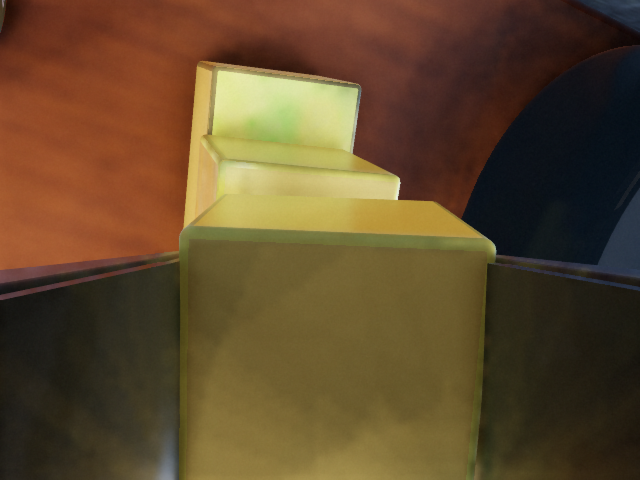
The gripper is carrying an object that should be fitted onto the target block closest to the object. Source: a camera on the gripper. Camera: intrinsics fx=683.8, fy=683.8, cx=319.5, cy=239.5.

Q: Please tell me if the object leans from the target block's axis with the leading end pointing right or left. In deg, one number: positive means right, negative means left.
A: 15
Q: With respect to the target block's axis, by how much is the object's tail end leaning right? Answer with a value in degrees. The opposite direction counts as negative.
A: -15
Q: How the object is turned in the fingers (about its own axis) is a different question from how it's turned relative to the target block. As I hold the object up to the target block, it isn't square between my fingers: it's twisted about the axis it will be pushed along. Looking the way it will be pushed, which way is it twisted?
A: Clockwise
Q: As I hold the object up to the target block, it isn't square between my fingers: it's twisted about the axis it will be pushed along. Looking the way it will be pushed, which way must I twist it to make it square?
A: Counterclockwise
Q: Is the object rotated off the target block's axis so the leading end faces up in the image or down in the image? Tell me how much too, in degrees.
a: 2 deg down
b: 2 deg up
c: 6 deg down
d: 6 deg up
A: c
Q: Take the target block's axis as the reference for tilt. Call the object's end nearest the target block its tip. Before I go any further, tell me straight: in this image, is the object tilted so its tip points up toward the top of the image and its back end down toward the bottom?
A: No
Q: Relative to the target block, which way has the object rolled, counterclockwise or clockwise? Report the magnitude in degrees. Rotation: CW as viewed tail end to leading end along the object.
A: Counterclockwise, 4 deg
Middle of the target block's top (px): [303, 265]
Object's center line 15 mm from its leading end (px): [329, 335]
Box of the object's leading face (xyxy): [214, 190, 443, 403]
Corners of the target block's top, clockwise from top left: [219, 158], [404, 174], [374, 356], [200, 356]
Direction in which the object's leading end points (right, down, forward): [-0.01, -0.18, 0.98]
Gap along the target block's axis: 14.3 mm
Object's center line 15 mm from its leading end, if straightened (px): [362, 345]
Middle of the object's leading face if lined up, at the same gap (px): [328, 297]
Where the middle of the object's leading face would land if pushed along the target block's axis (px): [301, 267]
